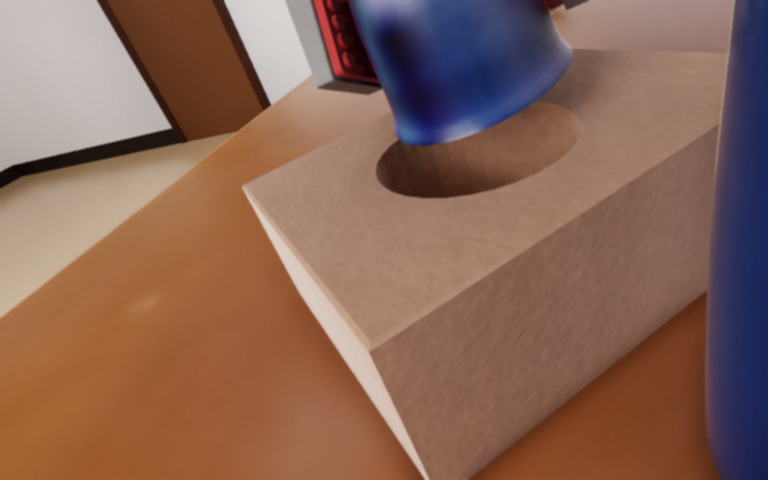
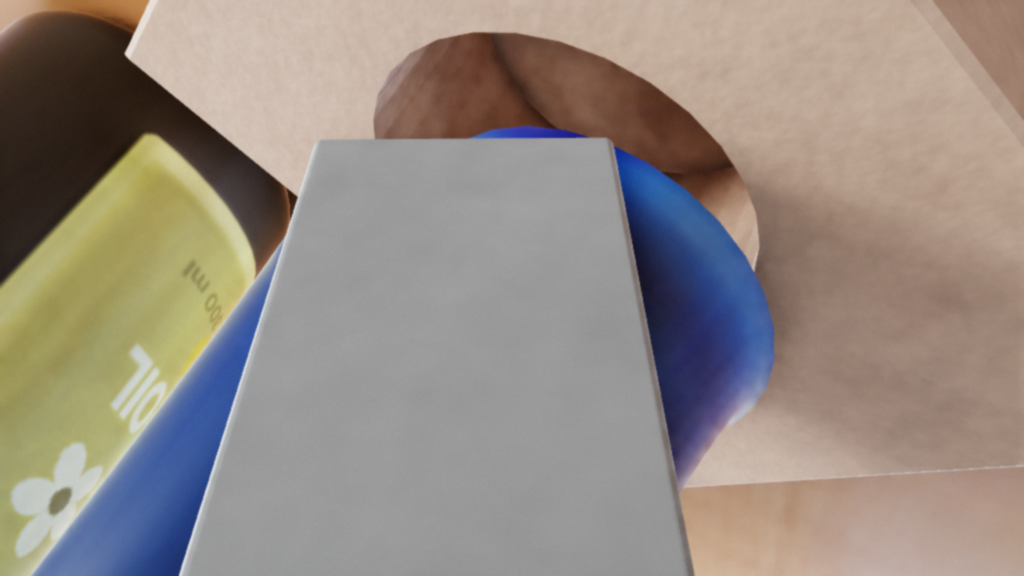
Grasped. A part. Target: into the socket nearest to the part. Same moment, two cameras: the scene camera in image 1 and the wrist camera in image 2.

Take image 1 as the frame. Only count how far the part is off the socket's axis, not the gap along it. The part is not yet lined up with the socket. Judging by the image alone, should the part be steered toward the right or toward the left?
Toward the left

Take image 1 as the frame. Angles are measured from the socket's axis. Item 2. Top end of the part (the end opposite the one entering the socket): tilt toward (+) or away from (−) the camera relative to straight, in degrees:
4°

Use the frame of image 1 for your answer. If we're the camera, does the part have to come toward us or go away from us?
toward us

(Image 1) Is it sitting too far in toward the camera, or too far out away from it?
Too far out away from it

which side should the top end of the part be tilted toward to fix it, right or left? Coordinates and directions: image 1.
right

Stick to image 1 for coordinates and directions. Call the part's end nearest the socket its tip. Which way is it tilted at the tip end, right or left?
right
